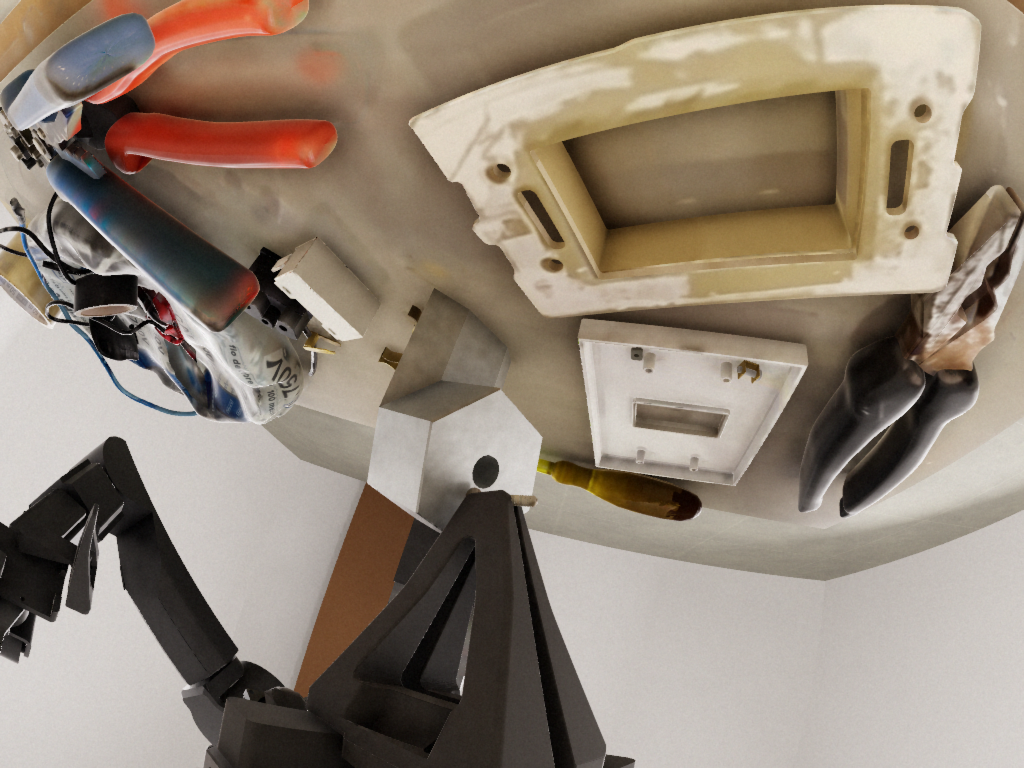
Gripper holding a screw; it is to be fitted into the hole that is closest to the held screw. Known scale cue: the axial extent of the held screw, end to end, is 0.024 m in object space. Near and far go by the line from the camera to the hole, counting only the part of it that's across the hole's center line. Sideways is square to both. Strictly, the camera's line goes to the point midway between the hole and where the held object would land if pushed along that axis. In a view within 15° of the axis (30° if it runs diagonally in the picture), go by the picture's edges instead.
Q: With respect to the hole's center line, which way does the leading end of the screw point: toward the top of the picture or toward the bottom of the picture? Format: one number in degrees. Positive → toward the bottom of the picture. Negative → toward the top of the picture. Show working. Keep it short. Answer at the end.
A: Leading end at (470, 497)
20 mm back along its center line: (523, 500)
If it were straight, that would be at (515, 516)
The difference has a component of 17.6 px toward the top of the picture
At about 3.66 px/mm, that's 17.6 / 3.66 = 4.8 mm
Its rear end leans asin(4.8 / 20) = 14° that way, so its leading end points toward the bottom of the picture
Final answer: 14

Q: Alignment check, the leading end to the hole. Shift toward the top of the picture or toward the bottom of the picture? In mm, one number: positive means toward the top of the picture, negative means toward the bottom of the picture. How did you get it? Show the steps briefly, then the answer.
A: Leading end at (470, 497), hole at (486, 472)
Gap along the axis ≈ 1.0 mm
Pushed straight in, it lands at (469, 496)
Its miss has a component of 29.4 px toward the bottom of the picture
Scale that way ≈ 3.25 px/mm
Offset = 29.4 / 3.25 = 9.0 mm
Final answer: 9.0

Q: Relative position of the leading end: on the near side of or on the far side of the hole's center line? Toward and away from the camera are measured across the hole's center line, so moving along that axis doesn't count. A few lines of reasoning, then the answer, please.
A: Leading end at (470, 497), hole at (486, 472)
Gap along the axis ≈ 1.0 mm
Pushed straight in, it lands at (469, 496)
Its miss has a component of 6.7 px to the near side
Scale that way ≈ 2.47 px/mm
Offset = 6.7 / 2.47 = 2.7 mm
Final answer: near side

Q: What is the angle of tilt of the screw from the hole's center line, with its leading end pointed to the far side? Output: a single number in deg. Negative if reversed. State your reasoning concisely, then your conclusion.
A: Leading end at (470, 497)
20 mm back along its center line: (523, 500)
If it were straight, that would be at (515, 516)
The difference has a component of 2.9 px to the far side
At about 2.5 px/mm, that's 2.9 / 2.5 = 1.2 mm
Its rear end leans asin(1.2 / 20) = 3° that way, so its leading end points to the near side
Final answer: -3

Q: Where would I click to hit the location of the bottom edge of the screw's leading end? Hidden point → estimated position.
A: (468, 507)

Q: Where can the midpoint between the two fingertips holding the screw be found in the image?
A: (493, 495)

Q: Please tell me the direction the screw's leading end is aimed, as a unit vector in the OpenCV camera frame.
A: [-0.77, 0.12, 0.62]
